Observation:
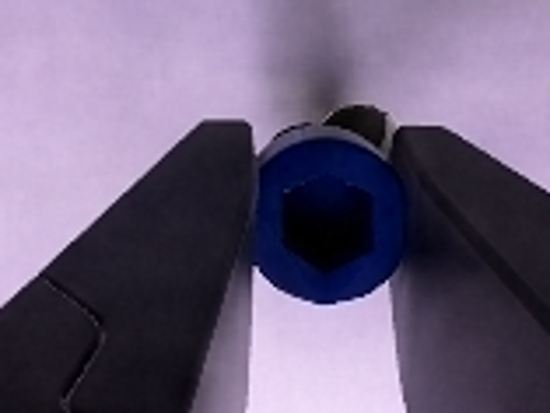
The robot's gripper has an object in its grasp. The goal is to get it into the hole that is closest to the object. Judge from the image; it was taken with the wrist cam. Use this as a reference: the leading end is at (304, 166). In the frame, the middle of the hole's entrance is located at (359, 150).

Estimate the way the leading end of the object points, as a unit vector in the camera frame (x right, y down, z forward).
[0.02, -0.09, 1.00]

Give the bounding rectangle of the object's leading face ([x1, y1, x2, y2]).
[261, 122, 348, 209]

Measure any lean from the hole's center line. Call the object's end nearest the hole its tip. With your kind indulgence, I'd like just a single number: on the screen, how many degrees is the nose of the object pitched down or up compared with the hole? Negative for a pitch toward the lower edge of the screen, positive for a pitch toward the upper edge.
-3°

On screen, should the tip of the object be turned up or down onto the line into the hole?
up

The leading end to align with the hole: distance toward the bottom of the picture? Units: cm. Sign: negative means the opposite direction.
-0.05

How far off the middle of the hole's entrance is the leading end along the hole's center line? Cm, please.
Hard to tell when looking along the axis: roughly 0.30 to 1.80 cm. A side view would help.

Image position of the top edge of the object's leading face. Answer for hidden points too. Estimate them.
(305, 122)

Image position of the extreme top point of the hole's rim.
(360, 105)

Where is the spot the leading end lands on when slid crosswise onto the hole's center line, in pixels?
(365, 161)

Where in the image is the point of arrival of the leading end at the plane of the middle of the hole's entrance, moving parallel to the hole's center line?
(301, 155)

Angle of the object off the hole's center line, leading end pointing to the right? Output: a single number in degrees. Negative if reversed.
+1

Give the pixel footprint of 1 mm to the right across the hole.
10.1

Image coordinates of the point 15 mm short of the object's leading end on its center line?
(314, 192)
